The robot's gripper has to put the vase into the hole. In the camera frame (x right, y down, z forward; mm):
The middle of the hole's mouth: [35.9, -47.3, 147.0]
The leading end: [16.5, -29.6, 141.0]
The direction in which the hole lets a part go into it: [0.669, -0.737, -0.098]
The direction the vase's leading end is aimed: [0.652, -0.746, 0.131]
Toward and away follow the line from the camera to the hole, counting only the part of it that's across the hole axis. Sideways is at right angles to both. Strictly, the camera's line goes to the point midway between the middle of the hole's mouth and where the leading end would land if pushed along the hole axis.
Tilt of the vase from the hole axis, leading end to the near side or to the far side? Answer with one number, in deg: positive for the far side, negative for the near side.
13
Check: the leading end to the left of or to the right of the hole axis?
Left
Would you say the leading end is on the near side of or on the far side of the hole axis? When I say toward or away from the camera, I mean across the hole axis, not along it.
Near side
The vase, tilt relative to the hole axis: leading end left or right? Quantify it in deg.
Left, 1 deg
